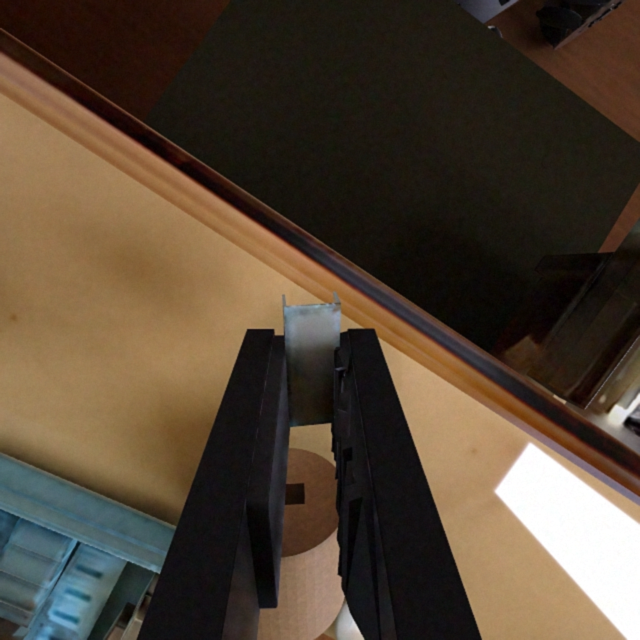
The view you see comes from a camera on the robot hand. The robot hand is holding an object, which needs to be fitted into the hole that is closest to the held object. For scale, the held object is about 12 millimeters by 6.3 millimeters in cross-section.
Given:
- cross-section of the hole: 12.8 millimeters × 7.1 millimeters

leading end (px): (311, 416)
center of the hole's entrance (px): (281, 494)
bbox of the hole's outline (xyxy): [257, 483, 305, 506]
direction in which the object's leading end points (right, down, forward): [0.00, 0.88, 0.48]
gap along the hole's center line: 24.6 mm
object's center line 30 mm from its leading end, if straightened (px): (309, 307)
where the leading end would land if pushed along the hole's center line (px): (313, 487)
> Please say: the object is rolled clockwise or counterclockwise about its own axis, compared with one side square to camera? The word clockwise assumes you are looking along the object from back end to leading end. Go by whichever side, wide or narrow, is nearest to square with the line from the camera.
counterclockwise
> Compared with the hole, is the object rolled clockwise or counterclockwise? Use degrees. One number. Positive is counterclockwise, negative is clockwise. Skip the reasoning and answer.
4
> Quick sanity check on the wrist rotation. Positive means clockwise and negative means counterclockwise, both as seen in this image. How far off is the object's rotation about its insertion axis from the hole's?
-4°
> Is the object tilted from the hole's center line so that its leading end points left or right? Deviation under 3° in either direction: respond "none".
none
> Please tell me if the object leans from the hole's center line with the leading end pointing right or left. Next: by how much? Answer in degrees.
0°
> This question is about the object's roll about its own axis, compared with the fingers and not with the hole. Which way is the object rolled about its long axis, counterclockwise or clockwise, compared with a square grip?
counterclockwise
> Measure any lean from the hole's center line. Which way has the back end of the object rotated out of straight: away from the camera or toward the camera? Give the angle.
Toward the camera, 4°
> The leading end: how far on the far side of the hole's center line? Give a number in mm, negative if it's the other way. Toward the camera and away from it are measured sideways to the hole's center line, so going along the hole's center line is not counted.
1.6
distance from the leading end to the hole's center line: 9.0 mm
